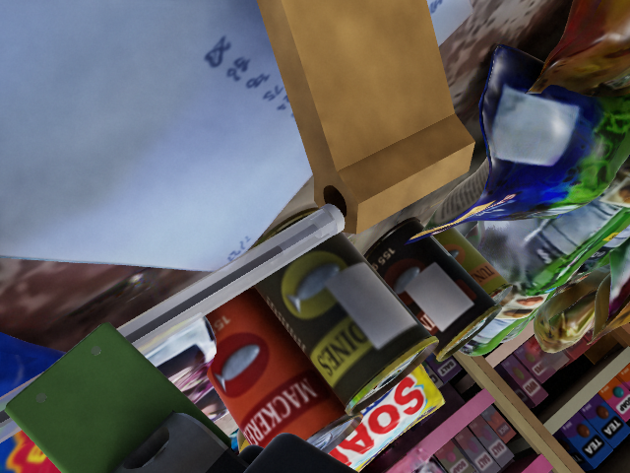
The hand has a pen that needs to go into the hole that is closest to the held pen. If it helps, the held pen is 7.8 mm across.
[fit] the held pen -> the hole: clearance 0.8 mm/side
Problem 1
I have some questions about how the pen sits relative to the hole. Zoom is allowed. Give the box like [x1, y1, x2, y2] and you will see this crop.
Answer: [230, 140, 380, 290]
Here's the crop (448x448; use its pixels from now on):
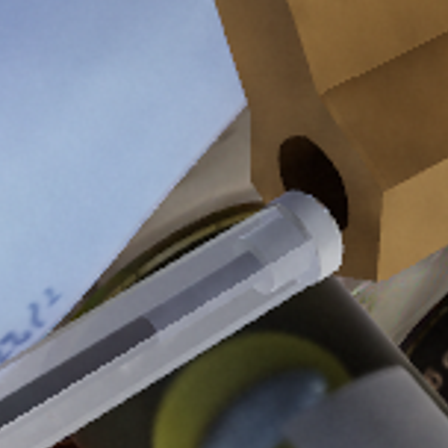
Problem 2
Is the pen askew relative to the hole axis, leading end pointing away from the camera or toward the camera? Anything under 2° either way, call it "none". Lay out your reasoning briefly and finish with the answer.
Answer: Leading end at x=317, y=227
20 mm back along its center line: x=128, y=342
If it were straight, that would be at x=124, y=331
The difference has a component of 1.7 px away from the camera
At about 4.92 px/mm, that's 1.7 / 4.92 = 0.3 mm
Its rear end leans asin(0.3 / 20) = 1° that way, so its leading end points toward the camera
=> none
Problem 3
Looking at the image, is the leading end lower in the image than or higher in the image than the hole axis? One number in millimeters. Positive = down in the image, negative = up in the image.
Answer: 3.3
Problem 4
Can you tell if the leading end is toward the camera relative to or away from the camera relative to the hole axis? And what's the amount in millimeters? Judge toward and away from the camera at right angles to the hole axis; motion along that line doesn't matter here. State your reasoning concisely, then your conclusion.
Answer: Leading end at x=317, y=227, hole at x=313, y=186
Gap along the axis ≈ 2.6 mm
Pushed straight in, it lands at x=340, y=215
Its miss has a component of 11.0 px toward the camera
Scale that way ≈ 6.0 px/mm
Offset = 11.0 / 6.0 = 1.8 mm
=> Toward, 1.8 mm
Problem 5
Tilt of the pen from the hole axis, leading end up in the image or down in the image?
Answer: Up
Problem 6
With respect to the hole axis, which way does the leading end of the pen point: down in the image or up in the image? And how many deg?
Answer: Up, 3°
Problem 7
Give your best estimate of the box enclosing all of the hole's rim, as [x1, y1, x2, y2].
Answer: [278, 135, 348, 235]
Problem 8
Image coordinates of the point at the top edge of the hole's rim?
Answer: x=286, y=136
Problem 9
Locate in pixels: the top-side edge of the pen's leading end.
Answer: x=293, y=187
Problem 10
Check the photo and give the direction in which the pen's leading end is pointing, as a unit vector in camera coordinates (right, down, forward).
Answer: [0.76, -0.47, 0.44]
